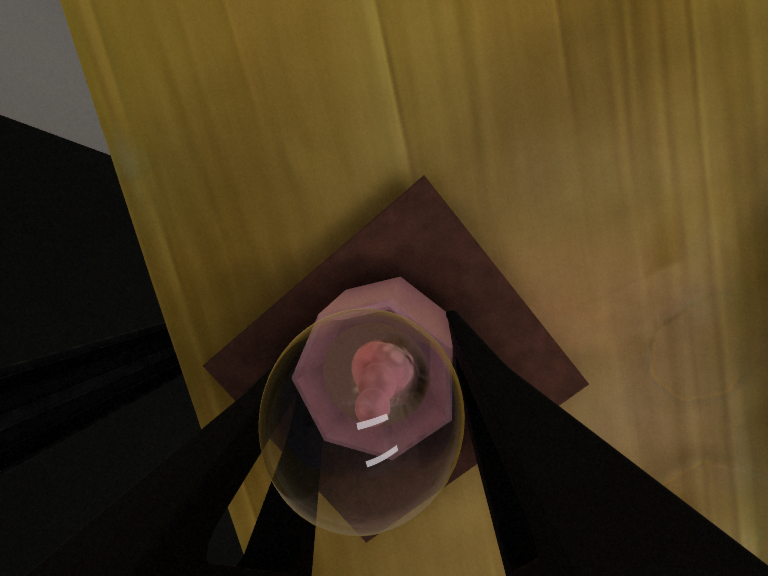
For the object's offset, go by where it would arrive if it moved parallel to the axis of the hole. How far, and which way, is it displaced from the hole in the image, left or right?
1 mm right
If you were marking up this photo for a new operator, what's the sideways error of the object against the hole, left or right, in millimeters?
Right, 1 mm
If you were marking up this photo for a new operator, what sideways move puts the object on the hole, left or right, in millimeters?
Left, 1 mm
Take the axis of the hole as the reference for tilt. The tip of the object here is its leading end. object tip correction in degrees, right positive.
-5.5
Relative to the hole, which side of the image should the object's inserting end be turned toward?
Left
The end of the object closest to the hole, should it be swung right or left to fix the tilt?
It should be swung left.
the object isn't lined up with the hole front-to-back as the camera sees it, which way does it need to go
back, away from the camera
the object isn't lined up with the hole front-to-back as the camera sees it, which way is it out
forward, toward the camera
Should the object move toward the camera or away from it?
away
